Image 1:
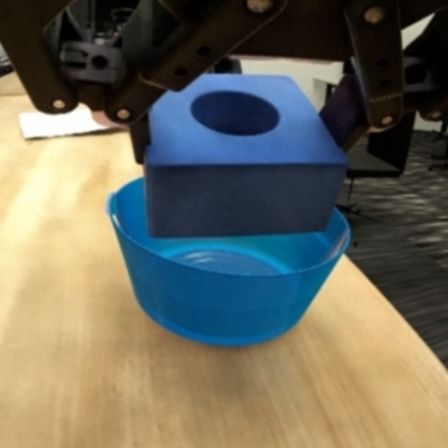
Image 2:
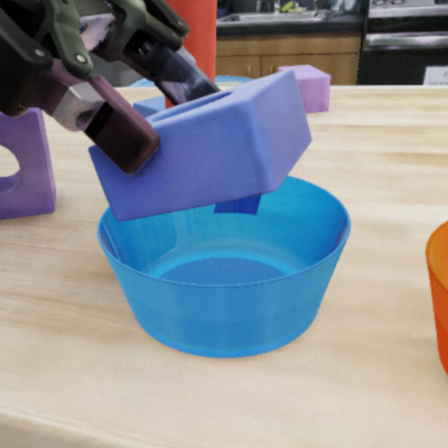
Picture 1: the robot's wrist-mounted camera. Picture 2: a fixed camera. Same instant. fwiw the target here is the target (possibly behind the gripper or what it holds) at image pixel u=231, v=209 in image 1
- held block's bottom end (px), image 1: (225, 179)
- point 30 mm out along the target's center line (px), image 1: (238, 150)
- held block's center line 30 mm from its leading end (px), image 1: (232, 124)
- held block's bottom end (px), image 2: (219, 181)
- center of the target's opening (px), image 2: (219, 217)
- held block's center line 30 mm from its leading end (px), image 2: (199, 121)
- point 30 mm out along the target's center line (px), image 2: (218, 158)
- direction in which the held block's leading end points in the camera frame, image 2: [0.34, 0.90, 0.28]
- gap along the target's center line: 16.3 mm
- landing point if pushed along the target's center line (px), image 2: (219, 212)
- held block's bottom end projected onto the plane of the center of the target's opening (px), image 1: (222, 210)
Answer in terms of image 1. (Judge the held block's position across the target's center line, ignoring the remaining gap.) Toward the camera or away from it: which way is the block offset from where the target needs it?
Toward
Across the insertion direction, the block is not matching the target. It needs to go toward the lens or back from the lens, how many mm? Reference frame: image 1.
Back from the lens, 2.9 mm.
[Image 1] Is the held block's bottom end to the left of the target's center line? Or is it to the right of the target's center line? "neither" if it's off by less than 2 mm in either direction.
left
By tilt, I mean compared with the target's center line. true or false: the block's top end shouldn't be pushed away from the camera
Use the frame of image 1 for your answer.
false
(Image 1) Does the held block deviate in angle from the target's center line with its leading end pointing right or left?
left
